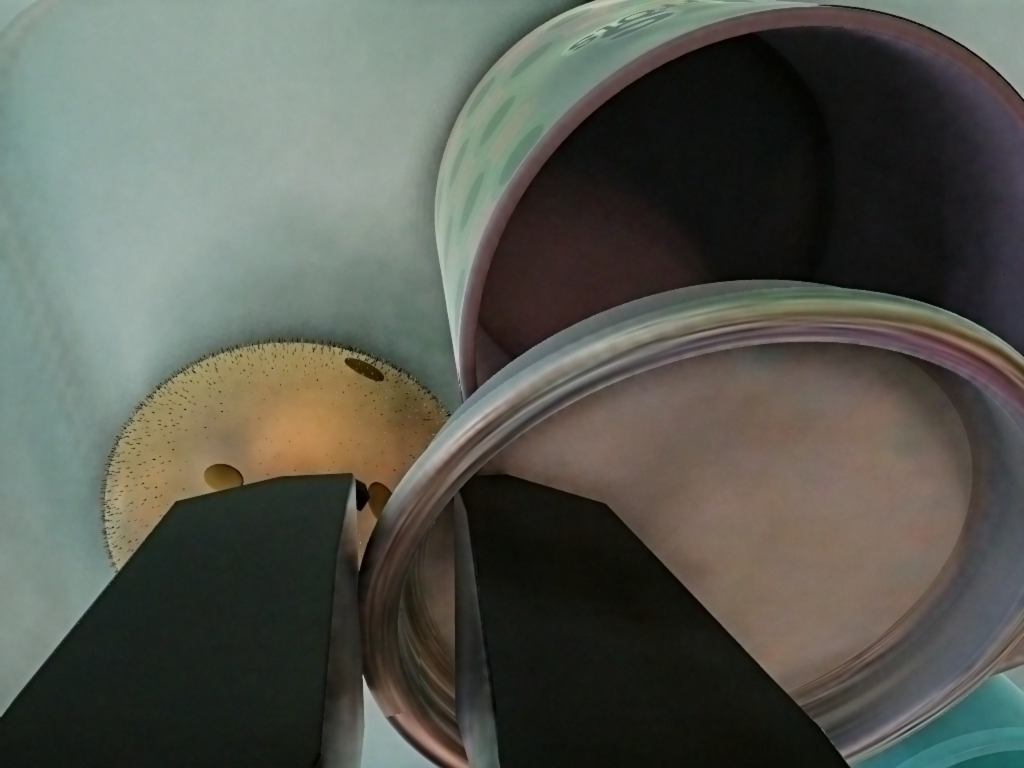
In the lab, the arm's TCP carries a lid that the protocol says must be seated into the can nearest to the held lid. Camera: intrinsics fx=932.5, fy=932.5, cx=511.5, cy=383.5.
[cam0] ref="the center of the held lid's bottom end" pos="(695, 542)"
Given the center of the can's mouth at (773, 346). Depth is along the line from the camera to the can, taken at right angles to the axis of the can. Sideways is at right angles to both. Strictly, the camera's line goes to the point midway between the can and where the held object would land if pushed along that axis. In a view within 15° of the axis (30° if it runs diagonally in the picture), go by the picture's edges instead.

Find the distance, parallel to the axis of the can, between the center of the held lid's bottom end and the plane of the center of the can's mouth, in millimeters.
8.8 mm
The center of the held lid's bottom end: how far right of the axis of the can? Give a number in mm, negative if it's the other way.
-17.3
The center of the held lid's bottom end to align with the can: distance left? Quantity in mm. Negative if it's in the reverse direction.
-17.3
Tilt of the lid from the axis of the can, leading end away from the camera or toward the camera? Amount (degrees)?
10.2° toward
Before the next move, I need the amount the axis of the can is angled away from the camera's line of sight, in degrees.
30.7
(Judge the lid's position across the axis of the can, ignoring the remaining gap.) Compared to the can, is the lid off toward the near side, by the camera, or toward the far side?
Toward the far side, 7.8 mm.
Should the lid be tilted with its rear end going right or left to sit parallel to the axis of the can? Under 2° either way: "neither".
right
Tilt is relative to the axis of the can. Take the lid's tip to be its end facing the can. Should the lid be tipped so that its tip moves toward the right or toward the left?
Its tip should move toward the left.
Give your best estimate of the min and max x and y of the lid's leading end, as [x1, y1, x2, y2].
[394, 279, 994, 724]
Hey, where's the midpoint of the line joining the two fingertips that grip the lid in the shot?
(409, 602)
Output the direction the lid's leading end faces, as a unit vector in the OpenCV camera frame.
[-0.12, -0.58, 0.80]
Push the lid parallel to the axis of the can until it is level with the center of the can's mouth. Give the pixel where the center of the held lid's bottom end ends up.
(671, 496)
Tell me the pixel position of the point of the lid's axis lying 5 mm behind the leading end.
(711, 581)
